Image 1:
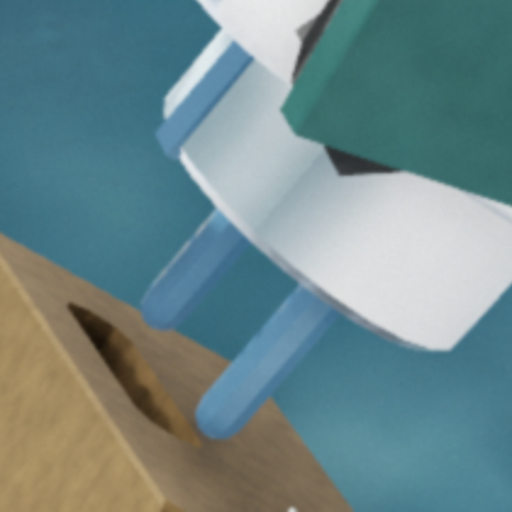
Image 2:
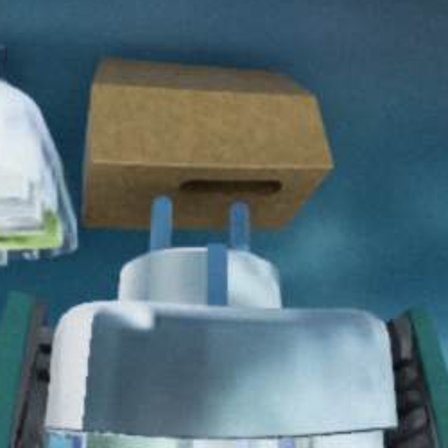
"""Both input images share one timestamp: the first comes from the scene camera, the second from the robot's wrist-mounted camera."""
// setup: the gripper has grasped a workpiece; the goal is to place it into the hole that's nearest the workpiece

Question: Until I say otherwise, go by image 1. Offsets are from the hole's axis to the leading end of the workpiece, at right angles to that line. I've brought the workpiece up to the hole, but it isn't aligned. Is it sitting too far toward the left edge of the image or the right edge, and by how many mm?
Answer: The right edge, 3.6 mm
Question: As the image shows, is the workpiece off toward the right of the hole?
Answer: Yes
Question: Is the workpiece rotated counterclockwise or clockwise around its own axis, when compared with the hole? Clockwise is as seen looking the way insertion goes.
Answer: Counterclockwise
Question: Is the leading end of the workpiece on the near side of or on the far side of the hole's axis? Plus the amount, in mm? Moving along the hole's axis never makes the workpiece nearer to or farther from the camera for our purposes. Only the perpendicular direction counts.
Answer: 7.4 mm to the near side
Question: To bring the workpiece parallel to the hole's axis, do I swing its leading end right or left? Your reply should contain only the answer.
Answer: Right
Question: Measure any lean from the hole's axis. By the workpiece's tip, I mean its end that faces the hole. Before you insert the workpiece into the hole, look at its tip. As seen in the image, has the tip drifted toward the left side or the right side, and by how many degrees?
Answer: The left side, 4 degrees
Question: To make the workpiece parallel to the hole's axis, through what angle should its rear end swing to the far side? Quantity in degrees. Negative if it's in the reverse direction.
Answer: 4
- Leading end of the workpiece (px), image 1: (177, 376)
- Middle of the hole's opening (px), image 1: (133, 373)
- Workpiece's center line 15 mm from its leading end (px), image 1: (277, 260)
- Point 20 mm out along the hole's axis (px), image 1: (253, 208)
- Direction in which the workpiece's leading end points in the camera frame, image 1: [-0.63, 0.74, 0.22]
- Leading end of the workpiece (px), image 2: (201, 200)
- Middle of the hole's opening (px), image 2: (230, 188)
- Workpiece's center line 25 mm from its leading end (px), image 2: (199, 297)
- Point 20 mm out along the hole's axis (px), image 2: (241, 261)
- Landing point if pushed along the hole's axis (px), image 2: (199, 186)
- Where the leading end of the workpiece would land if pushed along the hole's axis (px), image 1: (154, 409)
